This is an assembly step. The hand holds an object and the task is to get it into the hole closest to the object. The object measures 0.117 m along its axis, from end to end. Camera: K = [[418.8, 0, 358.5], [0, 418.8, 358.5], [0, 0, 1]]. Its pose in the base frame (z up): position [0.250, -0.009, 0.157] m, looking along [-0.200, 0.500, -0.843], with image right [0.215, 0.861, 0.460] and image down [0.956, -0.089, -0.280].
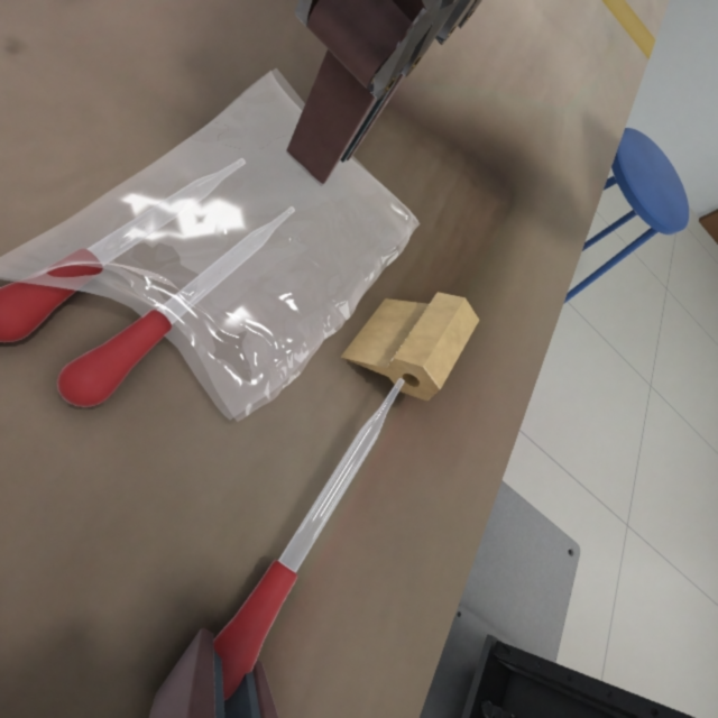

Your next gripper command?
Tilt the object's back end 7° to the near side, pivoting on its leading end. Move the object 3.1 mm right and 2.2 mm to the near side. Then push it straight in.

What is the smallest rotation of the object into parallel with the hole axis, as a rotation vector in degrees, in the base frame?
[-5, -4, -3]

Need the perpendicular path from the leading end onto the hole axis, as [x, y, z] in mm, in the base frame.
[1.6, 1.4, 3.2]
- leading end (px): (401, 380)
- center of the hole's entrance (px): (411, 380)
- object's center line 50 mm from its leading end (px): (334, 490)
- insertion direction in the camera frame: [0.51, -0.69, 0.51]
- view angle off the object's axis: 66°
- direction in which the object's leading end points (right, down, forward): [0.52, -0.75, 0.40]
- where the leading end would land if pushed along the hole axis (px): (402, 378)
